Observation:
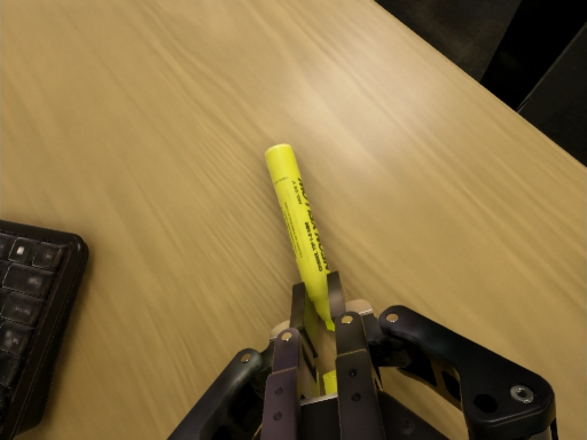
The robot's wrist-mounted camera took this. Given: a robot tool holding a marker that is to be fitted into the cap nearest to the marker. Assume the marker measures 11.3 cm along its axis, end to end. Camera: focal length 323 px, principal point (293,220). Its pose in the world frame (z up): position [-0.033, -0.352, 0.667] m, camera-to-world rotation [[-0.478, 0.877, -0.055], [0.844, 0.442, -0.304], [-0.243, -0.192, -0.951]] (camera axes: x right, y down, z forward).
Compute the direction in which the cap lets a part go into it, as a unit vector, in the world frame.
[0.71, 0.71, 0.00]
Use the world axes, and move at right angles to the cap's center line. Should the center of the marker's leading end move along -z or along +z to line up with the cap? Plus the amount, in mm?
0.8 mm -z
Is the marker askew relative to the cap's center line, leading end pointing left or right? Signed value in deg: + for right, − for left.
1
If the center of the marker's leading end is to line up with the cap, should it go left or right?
left
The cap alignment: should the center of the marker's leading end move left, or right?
left
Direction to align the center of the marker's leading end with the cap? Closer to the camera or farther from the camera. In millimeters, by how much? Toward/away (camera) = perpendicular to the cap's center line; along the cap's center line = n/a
Unclear from this view: probably between 6.0 mm closer and 6.0 mm farther. I'd look again from closer, or from another side.
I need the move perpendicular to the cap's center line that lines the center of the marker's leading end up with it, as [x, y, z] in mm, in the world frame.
[4.0, -4.0, -0.8]
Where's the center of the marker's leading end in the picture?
(334,332)
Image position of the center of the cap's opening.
(335,372)
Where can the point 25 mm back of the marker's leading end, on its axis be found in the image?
(321,287)
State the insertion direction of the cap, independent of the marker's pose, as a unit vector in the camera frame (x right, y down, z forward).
[0.26, 0.93, -0.26]
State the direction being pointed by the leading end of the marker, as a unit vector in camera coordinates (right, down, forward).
[0.28, 0.94, -0.20]
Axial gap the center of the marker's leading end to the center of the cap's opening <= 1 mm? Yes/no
no
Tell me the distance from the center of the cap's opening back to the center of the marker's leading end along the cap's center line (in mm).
20.5
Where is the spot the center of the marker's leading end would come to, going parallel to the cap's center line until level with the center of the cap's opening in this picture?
(345,370)
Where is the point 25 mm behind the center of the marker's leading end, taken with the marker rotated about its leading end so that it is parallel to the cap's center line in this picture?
(322,287)
